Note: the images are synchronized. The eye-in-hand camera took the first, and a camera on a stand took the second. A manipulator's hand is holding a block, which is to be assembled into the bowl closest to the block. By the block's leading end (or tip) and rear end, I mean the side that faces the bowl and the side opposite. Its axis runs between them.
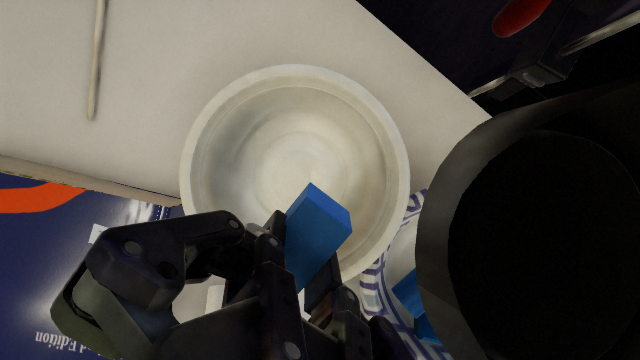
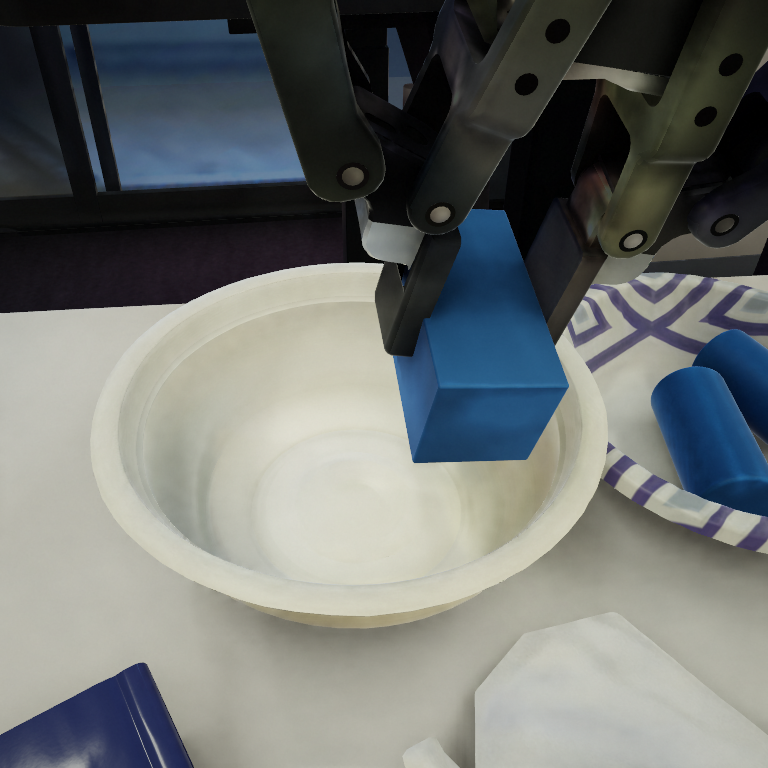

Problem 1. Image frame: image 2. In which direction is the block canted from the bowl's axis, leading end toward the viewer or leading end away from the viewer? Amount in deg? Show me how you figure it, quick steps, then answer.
Leading end at (447, 367)
20 mm back along its center line: (466, 316)
If it were straight, that would be at (454, 305)
The difference has a component of 8.2 px toward the viewer
At about 2.29 px/mm, that's 8.2 / 2.29 = 3.6 mm
Its rear end leans asin(3.6 / 20) = 10° that way, so its leading end points away from the viewer
Final answer: away, 10°
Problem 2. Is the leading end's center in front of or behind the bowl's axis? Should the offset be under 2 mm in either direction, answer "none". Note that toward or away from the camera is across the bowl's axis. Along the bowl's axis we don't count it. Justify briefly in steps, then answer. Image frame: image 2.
Leading end at (447, 367), bowl at (352, 392)
Gap along the axis ≈ 25.5 mm
Pushed straight in, it lands at (441, 436)
Its miss has a component of 40.0 px toward the viewer
Scale that way ≈ 2.25 px/mm
Offset = 40.0 / 2.25 = 17.8 mm
Final answer: in front
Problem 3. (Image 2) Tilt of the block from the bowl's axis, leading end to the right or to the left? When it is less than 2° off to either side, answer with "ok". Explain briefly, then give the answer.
Leading end at (447, 367)
20 mm back along its center line: (466, 316)
If it were straight, that would be at (454, 305)
The difference has a component of 11.5 px to the right
At about 4.03 px/mm, that's 11.5 / 4.03 = 2.9 mm
Its rear end leans asin(2.9 / 20) = 8° that way, so its leading end points to the left
Final answer: left
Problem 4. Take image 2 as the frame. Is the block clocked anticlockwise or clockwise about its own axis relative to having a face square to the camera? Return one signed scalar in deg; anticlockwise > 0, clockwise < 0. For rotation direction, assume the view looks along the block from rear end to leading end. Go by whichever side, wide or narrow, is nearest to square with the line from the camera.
25
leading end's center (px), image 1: (299, 234)
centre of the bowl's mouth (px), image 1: (294, 179)
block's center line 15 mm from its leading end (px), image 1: (296, 245)
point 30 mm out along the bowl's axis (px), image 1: (291, 180)
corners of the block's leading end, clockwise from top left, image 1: (310, 181), (349, 211), (288, 282), (250, 255)
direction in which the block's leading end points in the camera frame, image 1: [0.03, -0.25, 0.97]
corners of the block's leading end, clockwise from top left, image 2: (379, 288), (476, 290), (527, 460), (412, 464)
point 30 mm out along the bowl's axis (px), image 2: (351, 312)
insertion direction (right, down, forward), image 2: [-0.02, 0.76, 0.65]
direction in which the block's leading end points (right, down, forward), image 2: [-0.16, 0.62, 0.77]
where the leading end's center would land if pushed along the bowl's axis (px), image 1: (300, 227)
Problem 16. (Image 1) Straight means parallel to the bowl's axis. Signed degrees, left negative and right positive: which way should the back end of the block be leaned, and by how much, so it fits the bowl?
+2°
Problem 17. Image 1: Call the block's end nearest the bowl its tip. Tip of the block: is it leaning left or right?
Right.
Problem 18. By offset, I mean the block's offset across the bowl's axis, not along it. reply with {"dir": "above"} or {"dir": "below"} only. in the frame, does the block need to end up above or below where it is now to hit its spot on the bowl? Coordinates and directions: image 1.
{"dir": "above"}
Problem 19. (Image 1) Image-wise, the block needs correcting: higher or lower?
Higher
